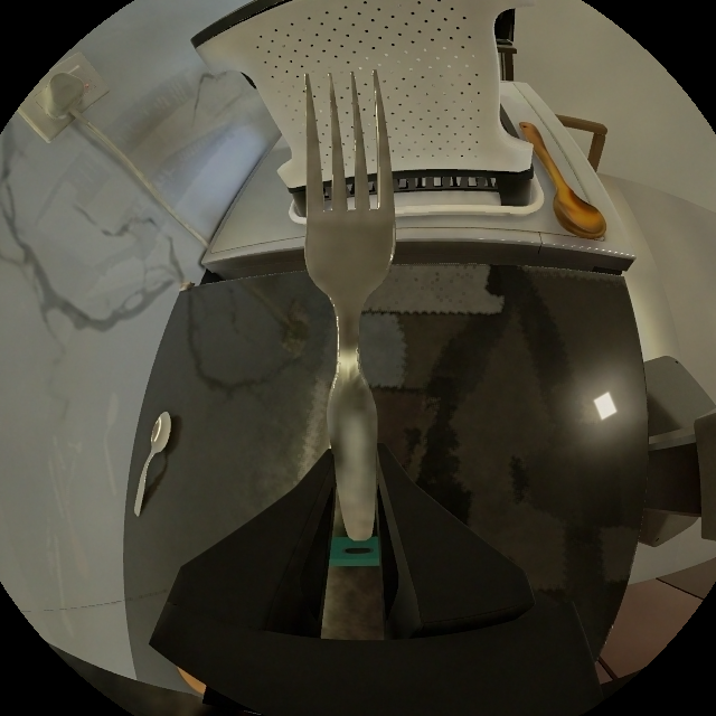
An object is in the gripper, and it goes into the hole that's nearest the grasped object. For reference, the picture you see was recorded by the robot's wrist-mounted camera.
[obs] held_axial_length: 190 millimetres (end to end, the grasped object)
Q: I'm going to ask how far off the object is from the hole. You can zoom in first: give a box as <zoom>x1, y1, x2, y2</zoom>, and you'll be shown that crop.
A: <zoom>290, 460, 410, 580</zoom>
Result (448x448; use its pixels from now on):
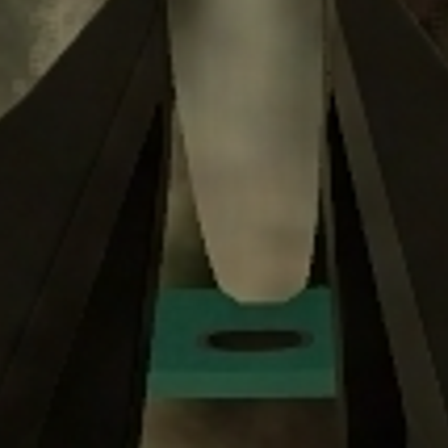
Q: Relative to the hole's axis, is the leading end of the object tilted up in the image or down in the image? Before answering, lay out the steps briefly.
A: Leading end at (264, 301)
50 mm back along its center line: (248, 72)
If it were straight, that would be at (211, 198)
The difference has a component of 133.8 px up in the image
At about 8.96 px/mm, that's 133.8 / 8.96 = 14.9 mm
Its back end leans asin(14.9 / 50) = 17° that way, so its leading end points down in the image
Answer: down
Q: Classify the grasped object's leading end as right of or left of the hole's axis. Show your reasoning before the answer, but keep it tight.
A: Leading end at (264, 301), hole at (254, 340)
Gap along the axis ≈ 32.2 mm
Pushed straight in, it lands at (284, 339)
Its miss has a component of 30.5 px right
Scale that way ≈ 6.14 px/mm
Offset = 30.5 / 6.14 = 5.0 mm
Answer: right
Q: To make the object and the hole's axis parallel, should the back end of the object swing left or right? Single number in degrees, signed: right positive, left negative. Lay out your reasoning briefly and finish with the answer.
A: Leading end at (264, 301)
50 mm back along its center line: (248, 72)
If it were straight, that would be at (211, 198)
The difference has a component of 31.7 px right
At about 9.87 px/mm, that's 31.7 / 9.87 = 3.2 mm
Its back end leans asin(3.2 / 50) = 4° that way, so its leading end points left
Answer: -4
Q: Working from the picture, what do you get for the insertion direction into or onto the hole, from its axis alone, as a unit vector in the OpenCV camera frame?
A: [0.11, 0.74, 0.67]
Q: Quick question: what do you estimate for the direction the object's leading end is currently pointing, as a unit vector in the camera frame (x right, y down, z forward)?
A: [0.04, 0.91, 0.42]
